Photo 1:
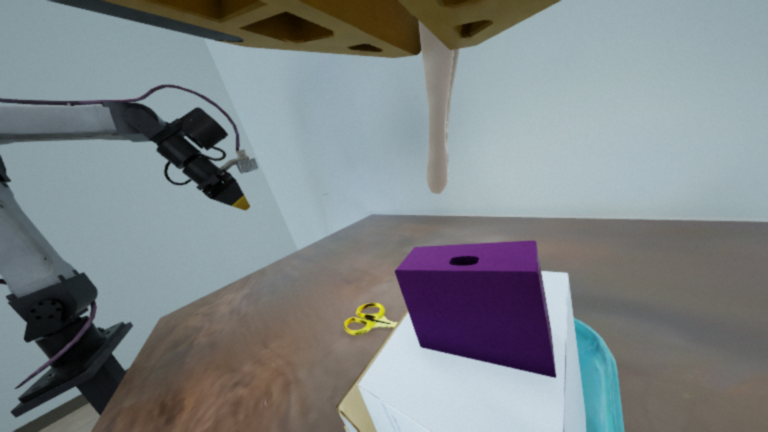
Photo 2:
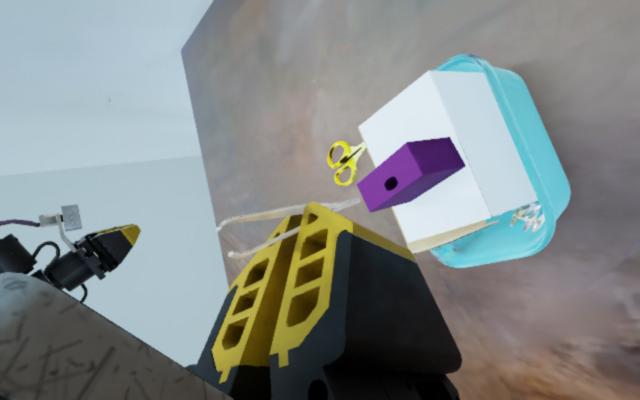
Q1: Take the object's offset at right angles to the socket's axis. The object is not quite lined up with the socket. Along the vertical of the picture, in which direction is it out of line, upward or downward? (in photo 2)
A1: Downward
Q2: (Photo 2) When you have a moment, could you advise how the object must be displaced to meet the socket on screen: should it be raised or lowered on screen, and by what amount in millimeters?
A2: Raised, 5 mm
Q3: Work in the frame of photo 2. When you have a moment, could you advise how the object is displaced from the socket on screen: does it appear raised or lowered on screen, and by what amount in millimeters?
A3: Lowered, 5 mm
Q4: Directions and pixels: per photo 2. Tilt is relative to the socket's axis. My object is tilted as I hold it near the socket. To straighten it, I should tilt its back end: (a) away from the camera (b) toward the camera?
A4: a
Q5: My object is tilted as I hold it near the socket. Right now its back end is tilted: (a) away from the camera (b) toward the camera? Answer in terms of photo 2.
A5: b
